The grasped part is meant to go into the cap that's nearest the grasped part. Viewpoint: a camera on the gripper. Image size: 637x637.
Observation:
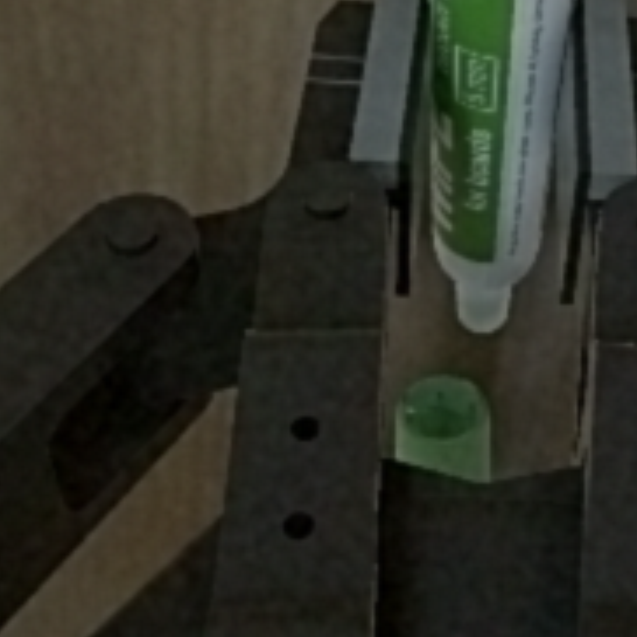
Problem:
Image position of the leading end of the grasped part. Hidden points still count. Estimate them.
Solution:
x=475, y=331
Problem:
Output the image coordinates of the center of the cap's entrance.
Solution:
x=442, y=409
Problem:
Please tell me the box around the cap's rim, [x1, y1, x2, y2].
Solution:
[403, 380, 482, 439]
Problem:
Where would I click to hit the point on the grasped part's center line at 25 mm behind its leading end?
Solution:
x=479, y=255
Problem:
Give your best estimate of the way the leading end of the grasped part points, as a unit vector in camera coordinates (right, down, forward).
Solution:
[-0.08, 0.59, 0.80]
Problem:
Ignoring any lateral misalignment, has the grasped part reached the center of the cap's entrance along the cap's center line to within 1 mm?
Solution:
no
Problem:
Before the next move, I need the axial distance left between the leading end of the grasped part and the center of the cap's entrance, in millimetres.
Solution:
14 mm
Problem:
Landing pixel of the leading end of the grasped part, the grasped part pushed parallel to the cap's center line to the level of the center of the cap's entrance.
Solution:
x=474, y=389
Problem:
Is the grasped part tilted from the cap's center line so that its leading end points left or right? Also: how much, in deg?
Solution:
left, 1°
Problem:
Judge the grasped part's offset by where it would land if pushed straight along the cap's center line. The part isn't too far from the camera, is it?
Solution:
Yes, it is.
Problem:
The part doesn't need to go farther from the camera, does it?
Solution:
No, it doesn't.
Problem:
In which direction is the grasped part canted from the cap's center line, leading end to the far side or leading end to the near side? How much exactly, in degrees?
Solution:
far side, 18°
